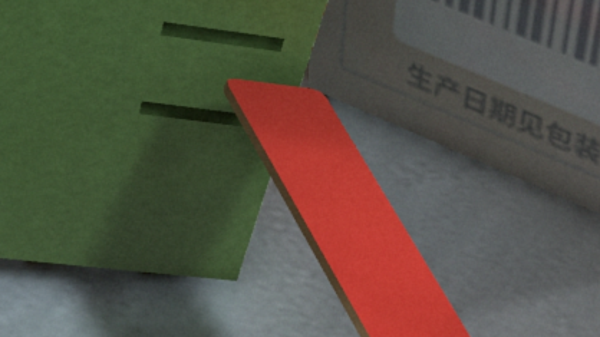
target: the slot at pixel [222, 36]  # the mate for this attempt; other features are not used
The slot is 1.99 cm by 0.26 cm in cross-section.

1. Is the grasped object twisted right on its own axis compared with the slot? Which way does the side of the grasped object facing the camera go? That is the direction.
Yes
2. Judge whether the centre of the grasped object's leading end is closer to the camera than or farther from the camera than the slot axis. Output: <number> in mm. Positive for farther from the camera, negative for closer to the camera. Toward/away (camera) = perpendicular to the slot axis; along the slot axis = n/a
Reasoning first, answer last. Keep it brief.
Leading end at (271, 87), slot at (222, 36)
Gap along the axis ≈ 7.7 mm
Pushed straight in, it lands at (265, 59)
Its miss has a component of 29.8 px farther from the camera
Scale that way ≈ 4.96 px/mm
Offset = 29.8 / 4.96 = 6.0 mm
Answer: +6.0
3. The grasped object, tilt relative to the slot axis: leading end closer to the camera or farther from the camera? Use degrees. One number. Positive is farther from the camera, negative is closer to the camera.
-8
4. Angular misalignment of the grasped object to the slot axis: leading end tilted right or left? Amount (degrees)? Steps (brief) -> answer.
Leading end at (271, 87)
50 mm back along its center line: (398, 306)
If it were straight, that would be at (317, 297)
The difference has a component of 79.1 px right
At about 6.92 px/mm, that's 79.1 / 6.92 = 11.4 mm
Its rear end leans asin(11.4 / 50) = 13° that way, so its leading end points left
Answer: Left, 13 degrees
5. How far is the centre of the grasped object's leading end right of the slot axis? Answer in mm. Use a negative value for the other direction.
+6.0
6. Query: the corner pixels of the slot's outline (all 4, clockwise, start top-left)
(163, 21), (284, 38), (280, 51), (160, 35)
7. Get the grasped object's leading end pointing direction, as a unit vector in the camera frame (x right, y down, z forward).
[-0.44, -0.67, 0.60]
